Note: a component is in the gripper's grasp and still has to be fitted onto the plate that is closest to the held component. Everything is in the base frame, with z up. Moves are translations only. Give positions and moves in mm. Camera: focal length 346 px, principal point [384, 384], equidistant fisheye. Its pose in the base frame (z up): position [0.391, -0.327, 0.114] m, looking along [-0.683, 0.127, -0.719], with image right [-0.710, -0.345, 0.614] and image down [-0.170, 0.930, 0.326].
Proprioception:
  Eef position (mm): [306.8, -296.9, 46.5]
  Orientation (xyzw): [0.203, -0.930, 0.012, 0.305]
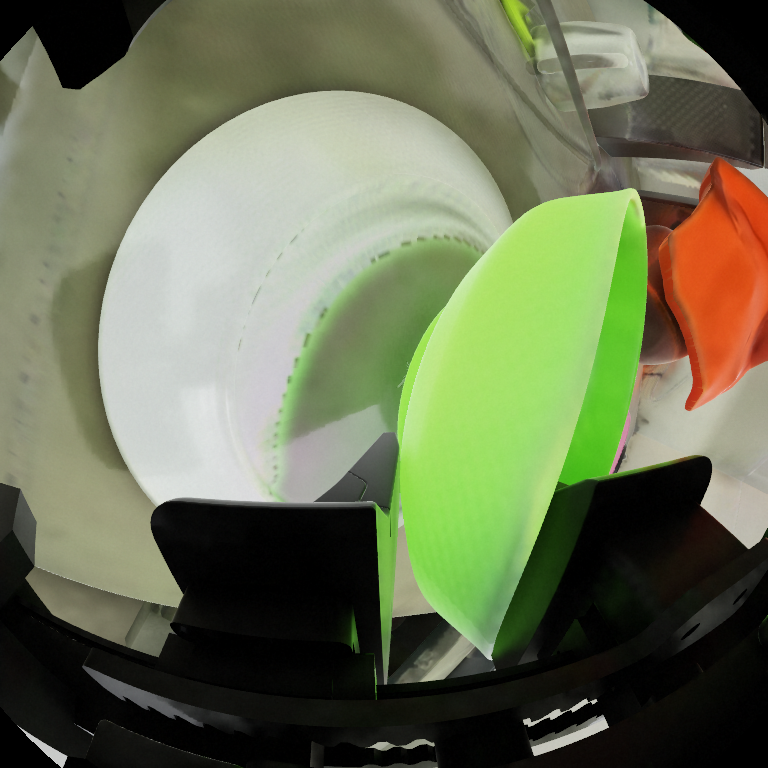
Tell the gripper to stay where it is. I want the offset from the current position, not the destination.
[0.0, 0.0, 0.0]
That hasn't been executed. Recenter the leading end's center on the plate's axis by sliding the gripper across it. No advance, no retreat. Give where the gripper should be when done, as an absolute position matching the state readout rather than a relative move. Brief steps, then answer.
Now at [306.8, -296.9, 46.5]
Move by [20.0, -1.7, 0.0]
x: 306.8 + 20.0 = 326.8
y: -296.9 - 1.7 = -298.6
z: 46.5 + 0.0 = 46.5
Answer: [326.8, -298.6, 46.5]
